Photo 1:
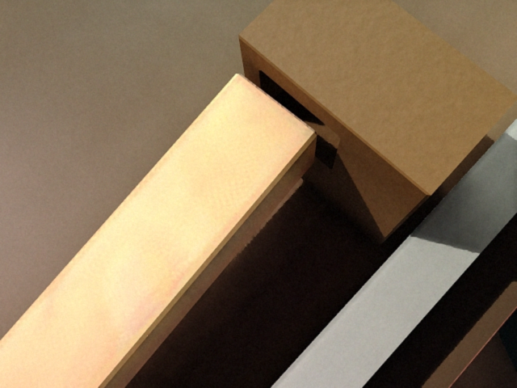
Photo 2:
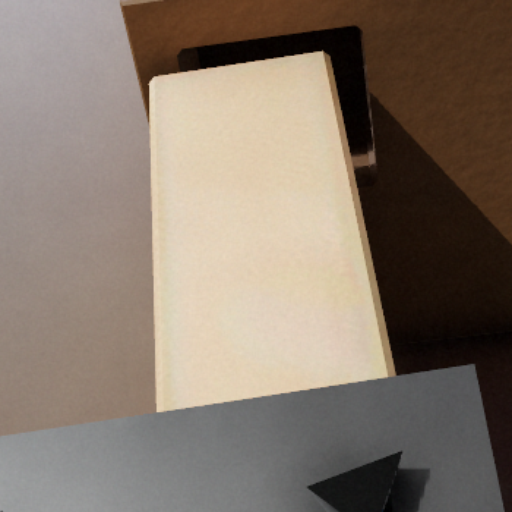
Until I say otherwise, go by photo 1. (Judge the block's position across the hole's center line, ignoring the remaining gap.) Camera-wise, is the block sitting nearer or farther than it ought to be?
farther
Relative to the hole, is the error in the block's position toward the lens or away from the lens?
Away from the lens
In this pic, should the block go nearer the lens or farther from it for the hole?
Nearer
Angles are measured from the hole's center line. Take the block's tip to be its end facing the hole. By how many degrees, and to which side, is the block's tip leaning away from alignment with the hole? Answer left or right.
4 degrees, left
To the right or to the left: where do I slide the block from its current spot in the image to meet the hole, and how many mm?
To the right, 5.6 mm
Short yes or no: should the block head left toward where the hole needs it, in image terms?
No
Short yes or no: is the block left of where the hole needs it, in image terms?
Yes
